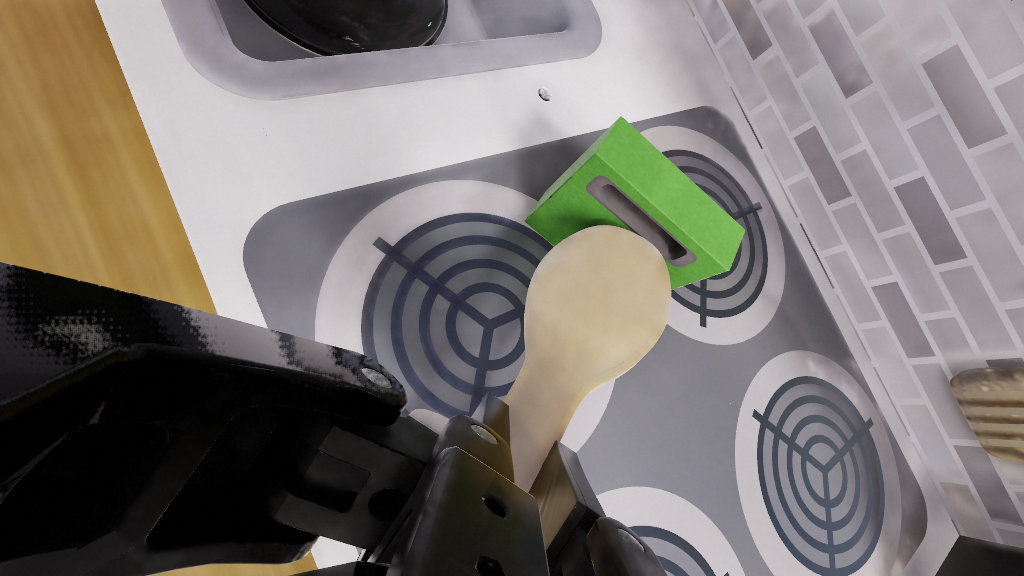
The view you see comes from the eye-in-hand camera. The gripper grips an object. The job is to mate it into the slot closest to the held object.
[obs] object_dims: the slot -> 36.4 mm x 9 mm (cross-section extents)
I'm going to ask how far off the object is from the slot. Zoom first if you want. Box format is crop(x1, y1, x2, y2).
crop(390, 100, 790, 500)
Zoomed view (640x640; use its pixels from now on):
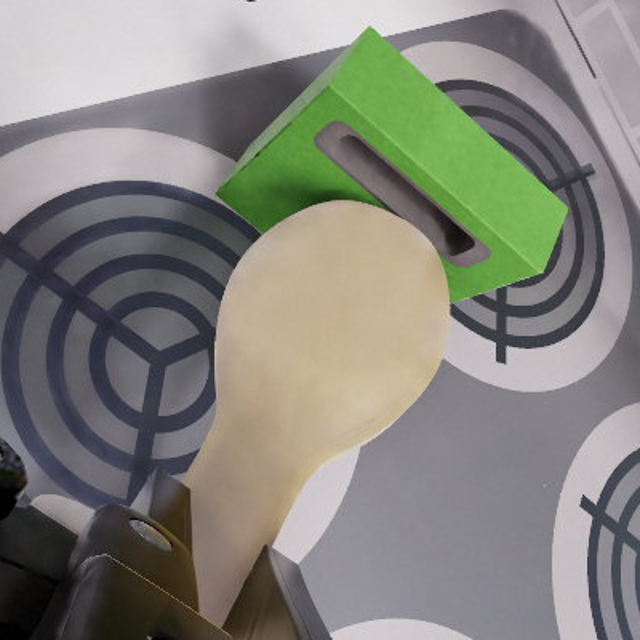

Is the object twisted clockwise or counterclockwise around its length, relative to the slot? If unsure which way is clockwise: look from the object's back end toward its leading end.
Counterclockwise

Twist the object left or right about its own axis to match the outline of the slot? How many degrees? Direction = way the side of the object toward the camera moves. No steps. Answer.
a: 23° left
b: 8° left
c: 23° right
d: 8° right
c

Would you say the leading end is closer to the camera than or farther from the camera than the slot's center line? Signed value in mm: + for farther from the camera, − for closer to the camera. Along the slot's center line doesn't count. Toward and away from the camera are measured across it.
7

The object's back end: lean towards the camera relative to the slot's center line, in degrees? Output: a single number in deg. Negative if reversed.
-1

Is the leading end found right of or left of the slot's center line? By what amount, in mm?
1 mm left

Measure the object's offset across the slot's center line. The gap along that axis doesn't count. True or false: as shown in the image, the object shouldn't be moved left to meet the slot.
True

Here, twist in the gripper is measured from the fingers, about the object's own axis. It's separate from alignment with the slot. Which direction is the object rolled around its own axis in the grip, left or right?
Left

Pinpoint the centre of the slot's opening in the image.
[402, 197]

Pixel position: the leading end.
[388, 216]

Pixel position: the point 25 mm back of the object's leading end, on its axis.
[339, 305]

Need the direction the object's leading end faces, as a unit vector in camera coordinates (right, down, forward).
[0.51, -0.77, 0.40]

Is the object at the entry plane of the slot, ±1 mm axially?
Yes

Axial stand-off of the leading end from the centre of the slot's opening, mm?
1 mm

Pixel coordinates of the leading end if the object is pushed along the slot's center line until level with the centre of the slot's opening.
[389, 214]
